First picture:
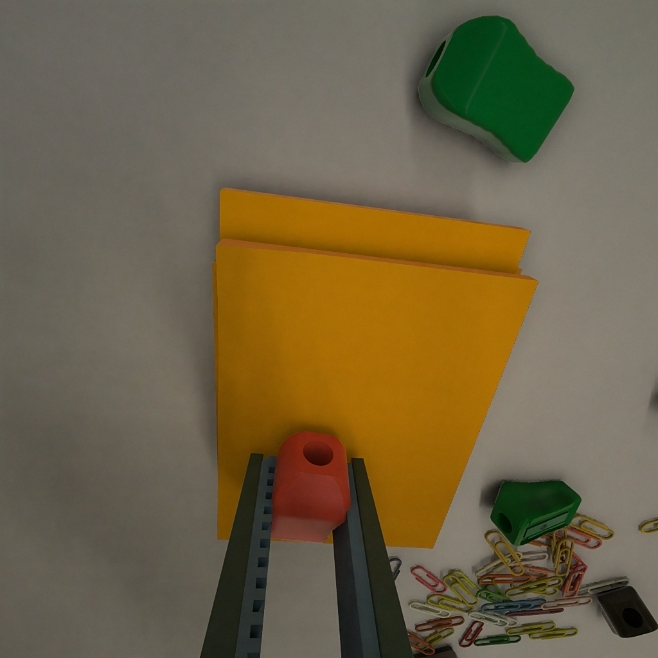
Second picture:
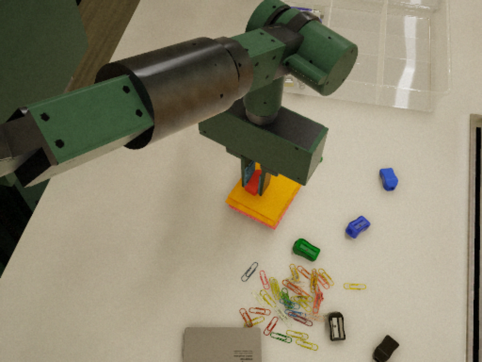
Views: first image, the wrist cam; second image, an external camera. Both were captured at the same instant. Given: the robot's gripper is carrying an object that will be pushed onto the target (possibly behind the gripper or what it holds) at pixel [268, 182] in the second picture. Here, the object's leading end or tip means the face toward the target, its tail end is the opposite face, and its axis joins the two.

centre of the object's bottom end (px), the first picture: (305, 474)
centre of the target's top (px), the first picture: (351, 431)
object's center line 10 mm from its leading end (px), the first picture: (304, 505)
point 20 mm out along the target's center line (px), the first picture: (358, 488)
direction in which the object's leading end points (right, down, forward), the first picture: [-0.03, -0.50, 0.86]
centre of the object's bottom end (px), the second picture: (256, 184)
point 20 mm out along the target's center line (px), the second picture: (269, 174)
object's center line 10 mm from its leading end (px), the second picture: (256, 181)
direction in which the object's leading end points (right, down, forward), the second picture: [0.04, 0.48, 0.88]
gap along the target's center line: 3.6 mm
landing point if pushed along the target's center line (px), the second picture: (256, 185)
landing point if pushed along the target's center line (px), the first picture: (305, 464)
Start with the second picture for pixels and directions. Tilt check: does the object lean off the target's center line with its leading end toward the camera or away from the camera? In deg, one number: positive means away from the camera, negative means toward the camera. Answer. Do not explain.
4
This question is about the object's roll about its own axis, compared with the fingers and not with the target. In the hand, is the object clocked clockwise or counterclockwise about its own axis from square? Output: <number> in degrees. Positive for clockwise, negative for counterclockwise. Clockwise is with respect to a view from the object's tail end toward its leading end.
6
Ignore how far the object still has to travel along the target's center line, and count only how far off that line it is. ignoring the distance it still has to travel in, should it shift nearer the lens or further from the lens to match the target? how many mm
further from the lens, 7.4 mm
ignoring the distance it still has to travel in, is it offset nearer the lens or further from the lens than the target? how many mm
nearer the lens, 7.4 mm
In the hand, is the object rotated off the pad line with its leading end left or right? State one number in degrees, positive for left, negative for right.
-1
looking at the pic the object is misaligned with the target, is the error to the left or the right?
to the left
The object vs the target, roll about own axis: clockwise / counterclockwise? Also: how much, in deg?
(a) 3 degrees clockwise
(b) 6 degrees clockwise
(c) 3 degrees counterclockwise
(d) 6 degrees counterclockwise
b
